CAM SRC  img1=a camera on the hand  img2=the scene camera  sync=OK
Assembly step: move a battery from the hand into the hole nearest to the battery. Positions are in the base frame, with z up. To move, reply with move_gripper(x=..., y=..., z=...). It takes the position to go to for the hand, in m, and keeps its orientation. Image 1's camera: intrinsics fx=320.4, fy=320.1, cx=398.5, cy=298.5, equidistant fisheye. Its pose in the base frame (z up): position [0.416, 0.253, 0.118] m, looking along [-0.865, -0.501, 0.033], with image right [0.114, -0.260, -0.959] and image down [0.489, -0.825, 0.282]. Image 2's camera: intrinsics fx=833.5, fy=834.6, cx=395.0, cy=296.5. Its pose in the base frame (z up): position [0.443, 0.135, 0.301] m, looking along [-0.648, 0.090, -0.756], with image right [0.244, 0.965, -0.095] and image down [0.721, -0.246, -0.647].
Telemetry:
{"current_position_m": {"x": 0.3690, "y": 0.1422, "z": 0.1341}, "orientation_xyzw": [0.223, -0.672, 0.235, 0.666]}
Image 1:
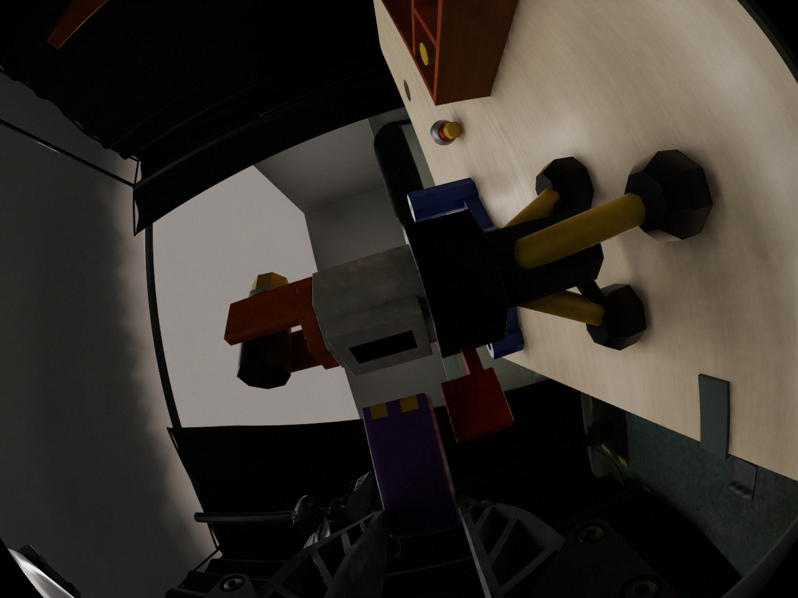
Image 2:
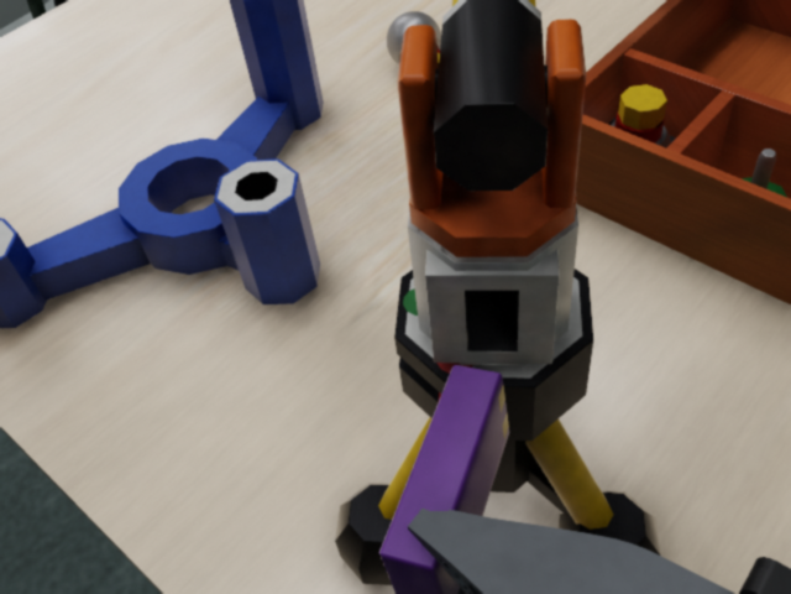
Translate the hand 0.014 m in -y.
move_gripper(x=0.3690, y=0.1282, z=0.1341)
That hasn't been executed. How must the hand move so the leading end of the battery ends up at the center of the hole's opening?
move_gripper(x=0.3481, y=0.1515, z=0.1342)
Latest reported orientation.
[0.223, -0.672, 0.235, 0.666]
